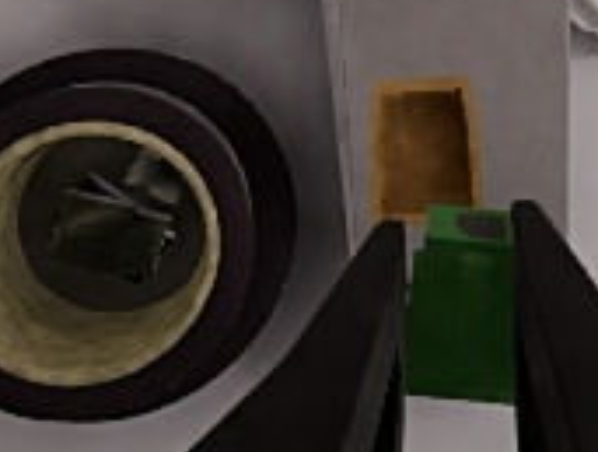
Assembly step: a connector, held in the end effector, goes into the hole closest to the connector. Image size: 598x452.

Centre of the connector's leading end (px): x=466, y=278
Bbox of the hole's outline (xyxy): [378, 89, 473, 215]
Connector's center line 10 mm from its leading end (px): x=467, y=330
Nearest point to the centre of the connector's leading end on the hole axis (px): x=441, y=281
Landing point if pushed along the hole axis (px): x=444, y=151
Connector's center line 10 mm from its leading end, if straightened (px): x=475, y=328
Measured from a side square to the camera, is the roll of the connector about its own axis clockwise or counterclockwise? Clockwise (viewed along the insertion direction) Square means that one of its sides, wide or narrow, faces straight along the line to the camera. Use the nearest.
Clockwise
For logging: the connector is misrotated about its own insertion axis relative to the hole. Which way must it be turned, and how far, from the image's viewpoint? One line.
counterclockwise 9 degrees
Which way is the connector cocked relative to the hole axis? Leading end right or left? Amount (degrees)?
Right, 5 deg
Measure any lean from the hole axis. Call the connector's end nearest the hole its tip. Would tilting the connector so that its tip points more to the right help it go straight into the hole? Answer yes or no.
no
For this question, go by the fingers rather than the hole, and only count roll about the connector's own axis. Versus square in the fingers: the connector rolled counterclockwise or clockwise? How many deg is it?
Clockwise, 8 deg
